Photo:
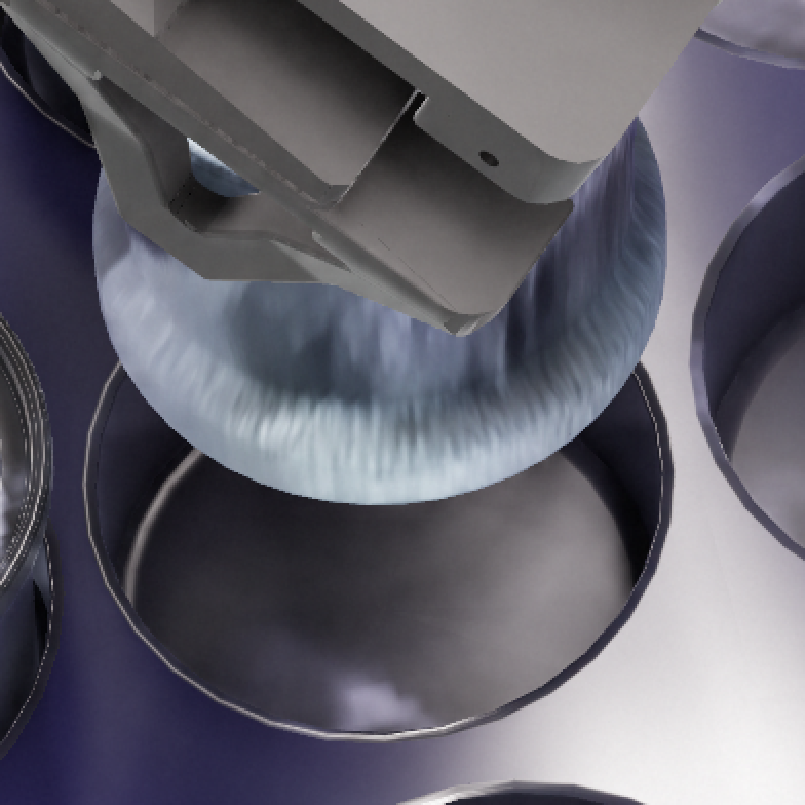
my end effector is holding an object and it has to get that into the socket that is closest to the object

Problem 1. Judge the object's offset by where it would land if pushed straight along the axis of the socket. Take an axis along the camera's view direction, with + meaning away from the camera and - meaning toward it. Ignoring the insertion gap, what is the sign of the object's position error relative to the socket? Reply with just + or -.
+

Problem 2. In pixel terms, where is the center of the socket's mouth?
x=381, y=479

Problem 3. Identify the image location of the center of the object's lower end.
x=382, y=264

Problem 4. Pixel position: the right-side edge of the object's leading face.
x=665, y=250

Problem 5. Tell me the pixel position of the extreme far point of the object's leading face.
x=370, y=26

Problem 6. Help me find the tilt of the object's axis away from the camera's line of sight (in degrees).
32

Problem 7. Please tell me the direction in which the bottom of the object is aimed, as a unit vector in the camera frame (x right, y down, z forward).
[-0.03, 0.50, 0.86]

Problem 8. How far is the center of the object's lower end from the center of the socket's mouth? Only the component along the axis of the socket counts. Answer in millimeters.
37.4 mm

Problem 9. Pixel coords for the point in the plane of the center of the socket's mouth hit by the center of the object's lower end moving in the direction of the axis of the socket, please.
x=389, y=417

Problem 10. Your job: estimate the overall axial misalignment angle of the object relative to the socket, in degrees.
0
